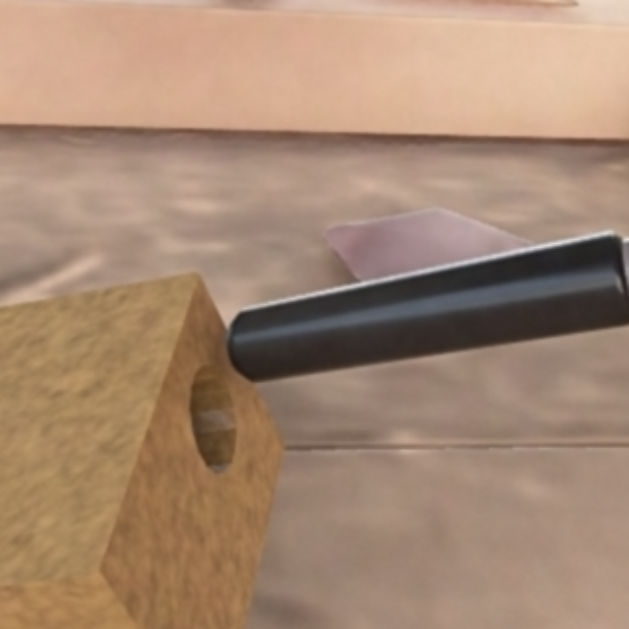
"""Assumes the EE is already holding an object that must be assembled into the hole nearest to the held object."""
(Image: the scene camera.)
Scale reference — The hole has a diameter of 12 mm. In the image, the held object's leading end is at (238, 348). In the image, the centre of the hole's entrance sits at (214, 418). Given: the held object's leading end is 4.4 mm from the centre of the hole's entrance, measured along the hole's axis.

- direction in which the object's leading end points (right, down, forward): [-0.95, 0.18, 0.24]
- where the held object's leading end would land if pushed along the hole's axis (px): (201, 354)
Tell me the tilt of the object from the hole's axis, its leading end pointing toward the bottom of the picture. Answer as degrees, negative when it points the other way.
1.0
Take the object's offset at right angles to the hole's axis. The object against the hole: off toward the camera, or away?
toward the camera
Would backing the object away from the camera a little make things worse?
No
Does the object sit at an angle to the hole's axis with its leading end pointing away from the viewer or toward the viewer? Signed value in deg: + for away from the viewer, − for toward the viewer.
1.5
